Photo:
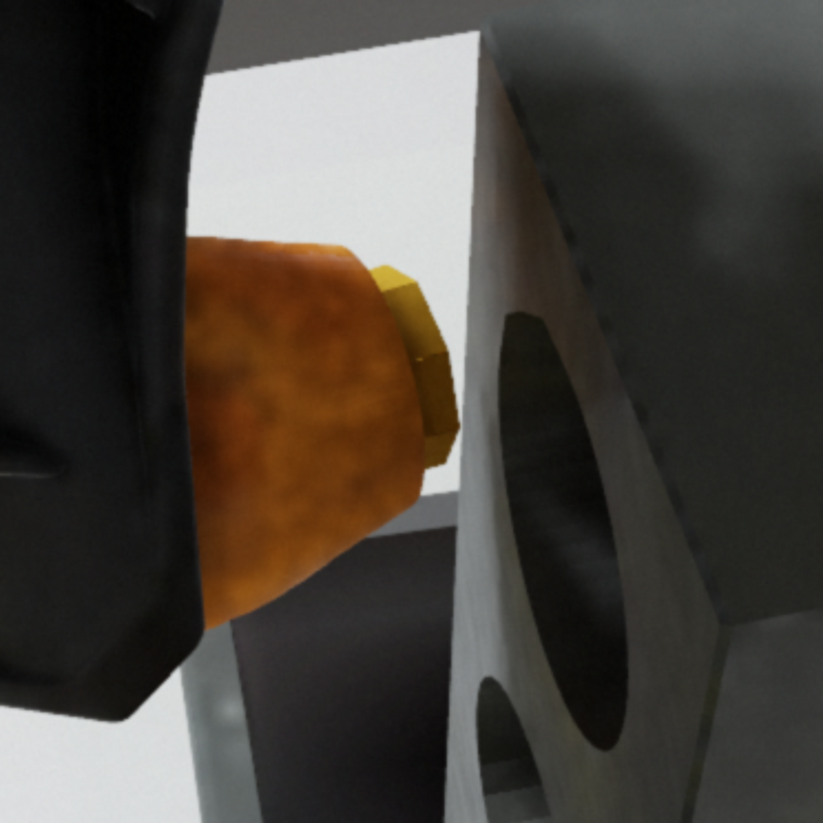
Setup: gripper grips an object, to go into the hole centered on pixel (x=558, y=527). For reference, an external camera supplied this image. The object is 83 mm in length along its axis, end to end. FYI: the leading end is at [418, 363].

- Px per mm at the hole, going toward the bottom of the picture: 11.7
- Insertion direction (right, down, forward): [0.98, -0.19, -0.05]
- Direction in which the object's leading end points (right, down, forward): [0.96, -0.27, 0.09]
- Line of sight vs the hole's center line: 78°
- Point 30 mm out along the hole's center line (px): [213, 595]
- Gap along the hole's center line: 7.0 mm
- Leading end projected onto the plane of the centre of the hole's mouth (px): [495, 348]

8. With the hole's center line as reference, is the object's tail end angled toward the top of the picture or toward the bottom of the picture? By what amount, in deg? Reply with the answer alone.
Down, 4°

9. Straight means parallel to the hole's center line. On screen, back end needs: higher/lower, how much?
Higher, 4°

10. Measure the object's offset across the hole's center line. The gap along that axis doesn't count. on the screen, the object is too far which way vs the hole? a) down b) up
b

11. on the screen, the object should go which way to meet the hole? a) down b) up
a

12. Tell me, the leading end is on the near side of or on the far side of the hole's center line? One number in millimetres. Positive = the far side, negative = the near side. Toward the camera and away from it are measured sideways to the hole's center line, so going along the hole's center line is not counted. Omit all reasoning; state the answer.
11.8

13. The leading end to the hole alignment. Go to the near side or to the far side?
Near side

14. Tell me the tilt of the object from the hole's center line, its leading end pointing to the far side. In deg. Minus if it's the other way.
8
